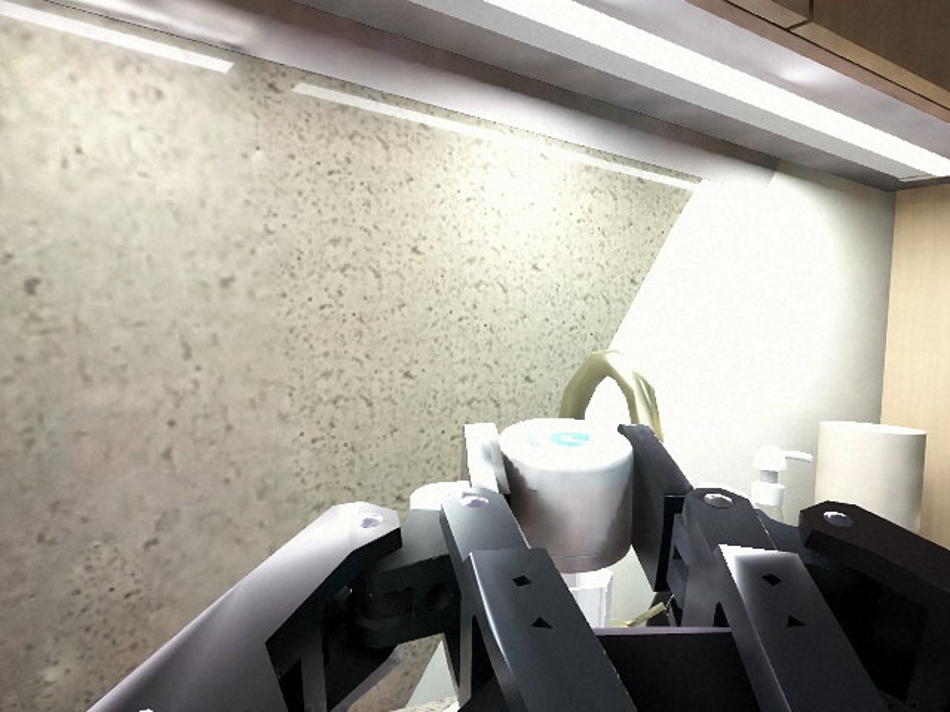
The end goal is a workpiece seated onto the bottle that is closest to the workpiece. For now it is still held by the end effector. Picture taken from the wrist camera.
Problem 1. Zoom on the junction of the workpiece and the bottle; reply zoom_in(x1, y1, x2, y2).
zoom_in(430, 430, 680, 680)
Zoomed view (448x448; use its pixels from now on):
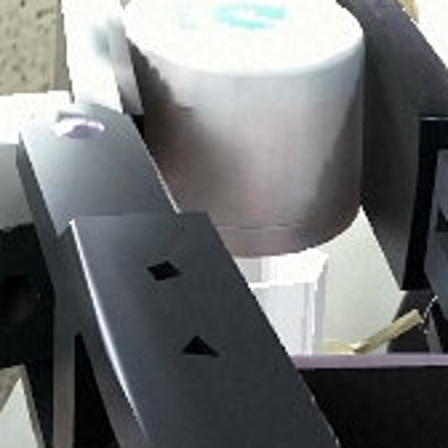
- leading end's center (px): x=230, y=187
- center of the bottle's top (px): x=223, y=252
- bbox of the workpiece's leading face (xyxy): [102, 128, 360, 259]
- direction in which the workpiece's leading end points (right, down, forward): [-0.03, 0.96, 0.27]
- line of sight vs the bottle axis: 73 degrees
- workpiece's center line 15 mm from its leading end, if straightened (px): x=238, y=71
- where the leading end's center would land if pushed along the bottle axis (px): x=226, y=254
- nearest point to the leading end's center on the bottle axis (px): x=227, y=186
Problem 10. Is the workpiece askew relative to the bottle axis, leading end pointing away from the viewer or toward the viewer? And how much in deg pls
15 degrees away
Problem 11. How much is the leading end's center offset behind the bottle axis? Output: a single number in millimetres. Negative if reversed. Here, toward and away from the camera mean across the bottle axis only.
-0.5
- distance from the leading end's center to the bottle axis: 0.7 mm
